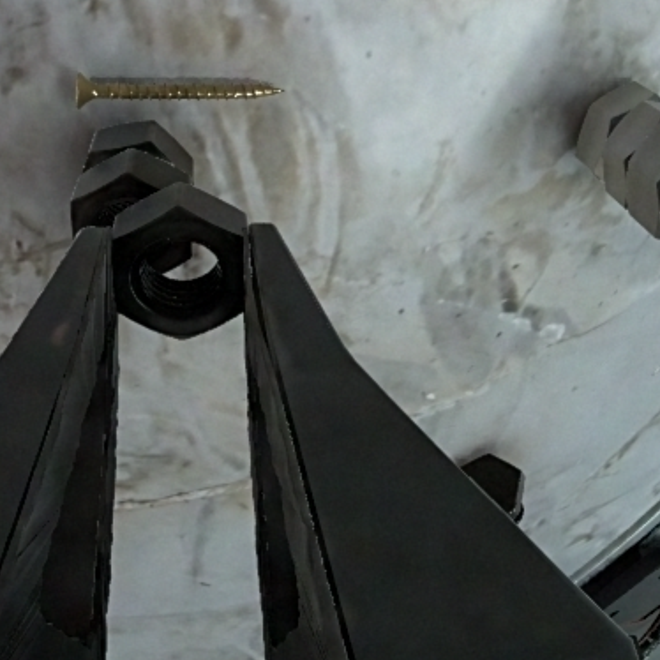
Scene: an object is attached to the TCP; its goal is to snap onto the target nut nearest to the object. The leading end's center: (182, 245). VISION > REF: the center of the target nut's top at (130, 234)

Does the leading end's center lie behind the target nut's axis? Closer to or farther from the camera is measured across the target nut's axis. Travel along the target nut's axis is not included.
No

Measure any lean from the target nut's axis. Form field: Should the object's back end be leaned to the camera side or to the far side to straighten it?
The back end should be leaned 6.6° to the far side.

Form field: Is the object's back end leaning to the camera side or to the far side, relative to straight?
The back end leans 6.6° to the camera side.

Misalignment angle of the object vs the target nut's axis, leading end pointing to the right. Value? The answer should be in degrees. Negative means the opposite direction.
0.7

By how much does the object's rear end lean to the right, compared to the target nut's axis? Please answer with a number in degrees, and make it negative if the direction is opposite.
-0.7
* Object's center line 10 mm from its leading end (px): (180, 274)
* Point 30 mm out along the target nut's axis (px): (111, 347)
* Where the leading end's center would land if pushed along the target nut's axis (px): (182, 227)
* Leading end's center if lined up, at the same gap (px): (127, 252)
